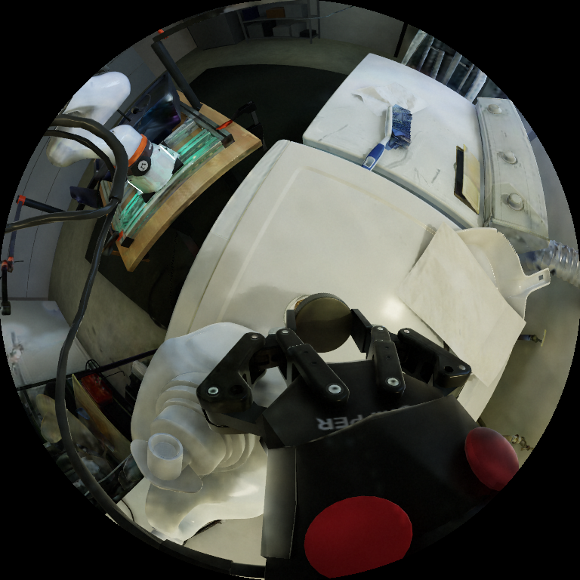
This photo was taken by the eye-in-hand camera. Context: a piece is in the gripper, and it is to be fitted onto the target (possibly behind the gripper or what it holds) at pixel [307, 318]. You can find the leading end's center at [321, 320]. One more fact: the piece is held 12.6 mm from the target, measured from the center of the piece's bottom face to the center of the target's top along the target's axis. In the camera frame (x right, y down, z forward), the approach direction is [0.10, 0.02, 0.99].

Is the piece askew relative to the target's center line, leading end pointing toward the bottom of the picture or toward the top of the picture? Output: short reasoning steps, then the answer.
Leading end at [321, 320]
10 mm back along its center line: [323, 325]
If it were straight, that would be at [322, 322]
The difference has a component of 2.9 px toward the bottom of the picture
At about 1.19 px/mm, that's 2.9 / 1.19 = 2.4 mm
Its rear end leans asin(2.4 / 10) = 14° that way, so its leading end points toward the top of the picture
So: Up

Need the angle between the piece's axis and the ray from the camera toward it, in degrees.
25

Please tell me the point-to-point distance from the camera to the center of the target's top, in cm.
18.9 cm

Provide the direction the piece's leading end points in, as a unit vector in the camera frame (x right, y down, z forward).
[-0.04, -0.22, 0.97]

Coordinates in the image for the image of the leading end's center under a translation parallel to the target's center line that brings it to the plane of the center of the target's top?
[320, 319]
